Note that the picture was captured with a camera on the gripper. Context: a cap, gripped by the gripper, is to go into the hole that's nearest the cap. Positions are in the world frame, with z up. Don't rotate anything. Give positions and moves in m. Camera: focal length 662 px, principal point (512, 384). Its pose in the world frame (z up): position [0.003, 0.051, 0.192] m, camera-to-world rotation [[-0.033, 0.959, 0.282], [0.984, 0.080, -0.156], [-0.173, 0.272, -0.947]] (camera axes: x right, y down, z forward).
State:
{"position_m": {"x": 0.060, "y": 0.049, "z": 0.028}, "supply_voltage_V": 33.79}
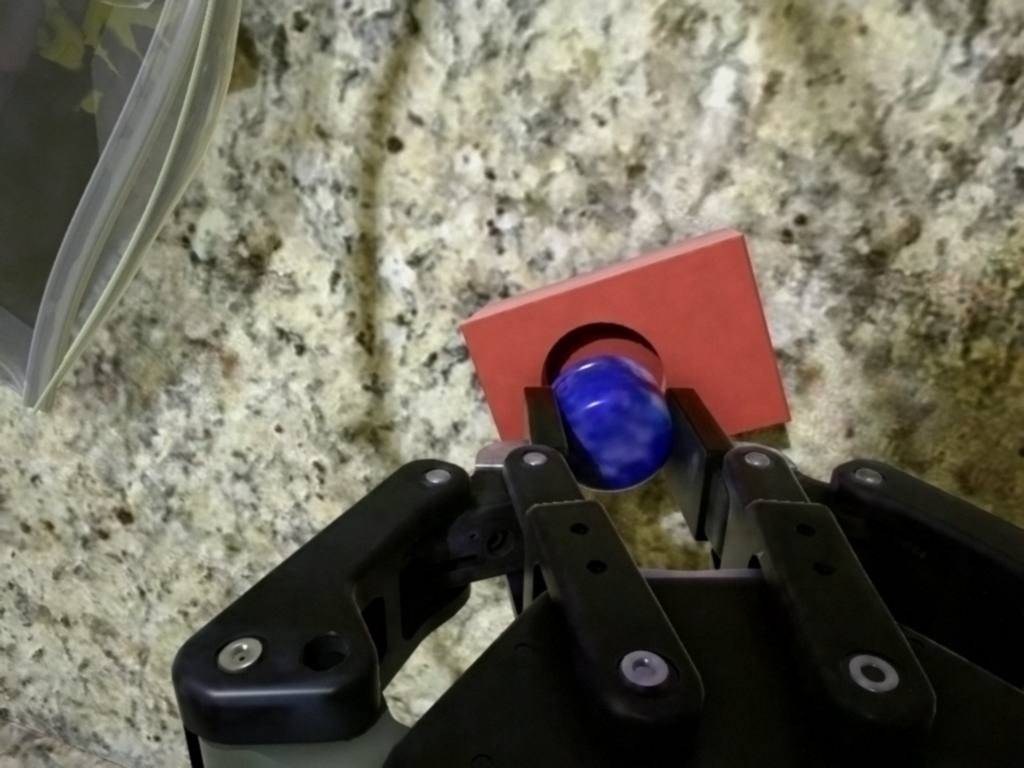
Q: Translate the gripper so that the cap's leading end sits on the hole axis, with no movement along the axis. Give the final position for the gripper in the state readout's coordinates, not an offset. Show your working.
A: Now at {"x": 0.060, "y": 0.049, "z": 0.028}
Move by {"x": -0.003, "y": -0.001, "z": 0.000}
x: 0.060 - 0.003 = 0.057
y: 0.049 - 0.001 = 0.048
z: 0.028 + 0.000 = 0.028
Final answer: {"x": 0.057, "y": 0.048, "z": 0.028}
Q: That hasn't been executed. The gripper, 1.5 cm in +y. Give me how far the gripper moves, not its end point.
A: {"x": 0.000, "y": 0.015, "z": 0.000}
